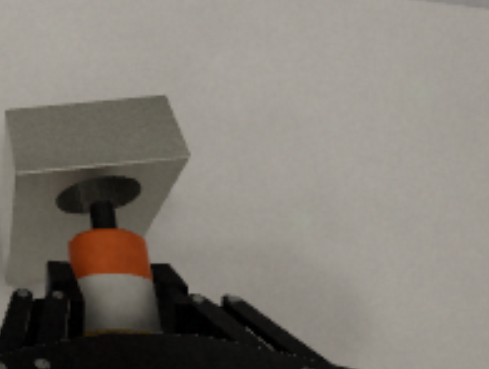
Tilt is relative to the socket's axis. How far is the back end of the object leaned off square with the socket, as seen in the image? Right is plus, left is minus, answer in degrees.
-7.7°
